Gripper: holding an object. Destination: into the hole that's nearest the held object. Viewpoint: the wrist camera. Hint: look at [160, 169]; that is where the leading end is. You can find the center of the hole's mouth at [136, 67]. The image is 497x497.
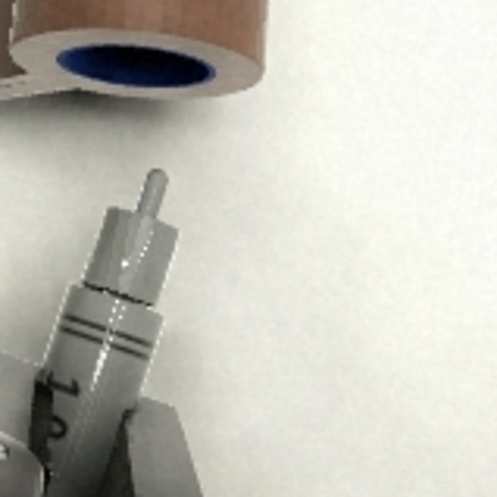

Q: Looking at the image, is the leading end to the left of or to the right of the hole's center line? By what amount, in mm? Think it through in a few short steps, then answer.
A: Leading end at [160, 169], hole at [136, 67]
Gap along the axis ≈ 11.8 mm
Pushed straight in, it lands at [168, 76]
Its miss has a component of 33.1 px to the right
Scale that way ≈ 8.02 px/mm
Offset = 33.1 / 8.02 = 4.1 mm
Answer: right, 4.1 mm
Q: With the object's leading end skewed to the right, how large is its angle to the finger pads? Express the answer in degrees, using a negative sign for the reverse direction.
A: 0
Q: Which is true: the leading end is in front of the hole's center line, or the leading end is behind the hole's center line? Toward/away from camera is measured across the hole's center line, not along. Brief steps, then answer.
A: Leading end at [160, 169], hole at [136, 67]
Gap along the axis ≈ 11.8 mm
Pushed straight in, it lands at [168, 76]
Its miss has a component of 6.0 px away from the viewer
Scale that way ≈ 2.06 px/mm
Offset = 6.0 / 2.06 = 2.9 mm
Answer: behind
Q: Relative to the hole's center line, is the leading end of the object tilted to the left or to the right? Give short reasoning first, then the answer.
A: Leading end at [160, 169]
30 mm back along its center line: [80, 411]
If it were straight, that would be at [139, 424]
The difference has a component of 59.7 px to the left
At about 8.62 px/mm, that's 59.7 / 8.62 = 6.9 mm
Its back end leans asin(6.9 / 30) = 13° that way, so its leading end points to the right
Answer: right
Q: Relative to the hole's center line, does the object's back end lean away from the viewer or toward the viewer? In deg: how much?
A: 0°
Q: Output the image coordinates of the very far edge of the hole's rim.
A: [135, 85]
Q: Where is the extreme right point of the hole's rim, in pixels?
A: [209, 74]
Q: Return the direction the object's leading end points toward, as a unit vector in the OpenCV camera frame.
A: [0.31, -0.92, 0.25]
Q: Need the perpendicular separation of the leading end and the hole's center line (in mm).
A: 5.1 mm
